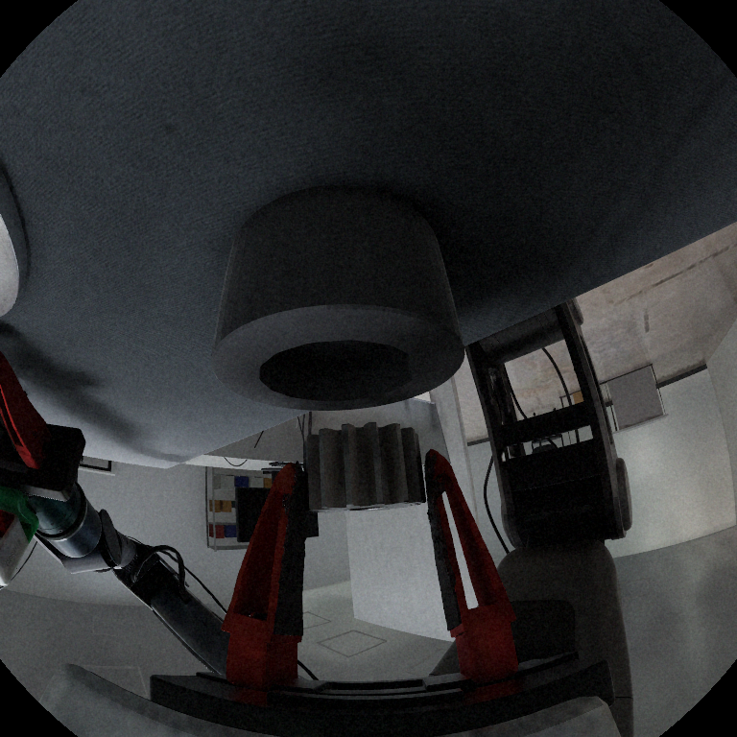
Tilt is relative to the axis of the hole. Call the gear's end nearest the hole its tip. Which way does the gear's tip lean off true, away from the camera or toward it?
Away
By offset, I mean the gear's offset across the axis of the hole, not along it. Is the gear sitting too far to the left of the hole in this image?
No
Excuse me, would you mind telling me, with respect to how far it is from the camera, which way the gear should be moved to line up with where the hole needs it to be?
Nearer the camera
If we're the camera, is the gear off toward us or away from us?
away from us
